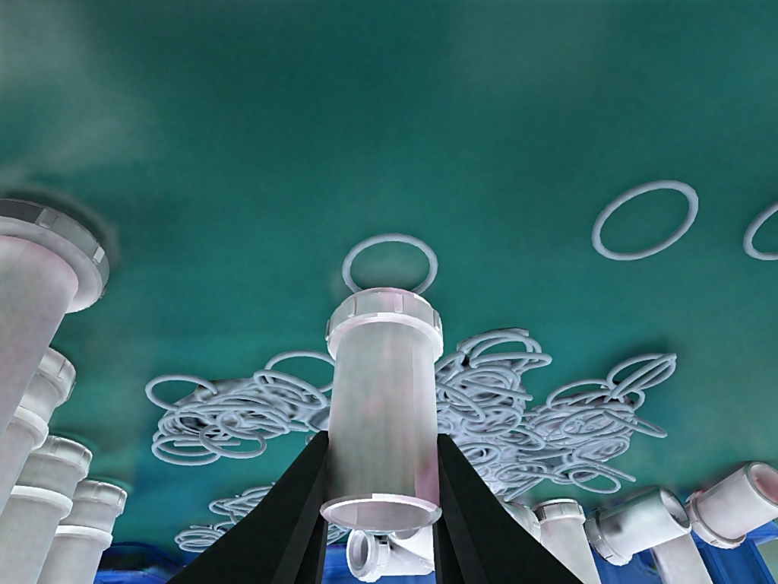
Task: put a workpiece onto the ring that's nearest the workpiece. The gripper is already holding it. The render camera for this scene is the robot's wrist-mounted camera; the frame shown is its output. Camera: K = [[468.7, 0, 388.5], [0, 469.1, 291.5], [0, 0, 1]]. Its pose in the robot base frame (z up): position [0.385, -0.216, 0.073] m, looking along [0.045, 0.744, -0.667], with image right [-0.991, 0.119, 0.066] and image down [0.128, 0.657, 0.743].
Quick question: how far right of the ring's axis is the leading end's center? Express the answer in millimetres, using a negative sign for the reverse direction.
-2.1

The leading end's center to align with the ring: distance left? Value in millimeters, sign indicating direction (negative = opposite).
-2.1

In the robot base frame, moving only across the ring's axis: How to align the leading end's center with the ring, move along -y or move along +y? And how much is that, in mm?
14.2 mm -y

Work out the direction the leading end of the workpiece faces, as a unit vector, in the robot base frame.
[-0.09, -0.02, -1.00]

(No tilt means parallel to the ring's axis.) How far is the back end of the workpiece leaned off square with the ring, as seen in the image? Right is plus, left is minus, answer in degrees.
-5°

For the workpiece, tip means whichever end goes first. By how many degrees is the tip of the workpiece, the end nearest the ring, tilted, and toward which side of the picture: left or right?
5° to the right

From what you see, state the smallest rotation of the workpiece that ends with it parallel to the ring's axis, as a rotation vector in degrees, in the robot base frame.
[1, -5, 0]

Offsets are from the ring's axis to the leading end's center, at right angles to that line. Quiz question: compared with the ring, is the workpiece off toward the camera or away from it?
Away from it

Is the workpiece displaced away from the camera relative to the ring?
Yes

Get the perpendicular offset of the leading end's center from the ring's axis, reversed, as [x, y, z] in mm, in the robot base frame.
[-3.0, -14.2, 0.0]

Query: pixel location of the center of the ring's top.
[390, 272]

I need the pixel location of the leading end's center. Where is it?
[385, 317]

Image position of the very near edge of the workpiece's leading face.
[382, 285]

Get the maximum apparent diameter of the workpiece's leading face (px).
98

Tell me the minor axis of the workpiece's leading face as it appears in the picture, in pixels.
60

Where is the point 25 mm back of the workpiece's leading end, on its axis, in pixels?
[383, 401]

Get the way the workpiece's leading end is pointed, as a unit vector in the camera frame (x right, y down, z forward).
[0.02, -0.76, 0.65]

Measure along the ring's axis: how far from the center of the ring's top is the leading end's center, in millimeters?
2.8 mm

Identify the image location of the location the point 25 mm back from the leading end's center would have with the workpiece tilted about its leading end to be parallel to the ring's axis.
[392, 400]

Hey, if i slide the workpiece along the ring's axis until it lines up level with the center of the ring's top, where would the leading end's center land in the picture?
[385, 309]
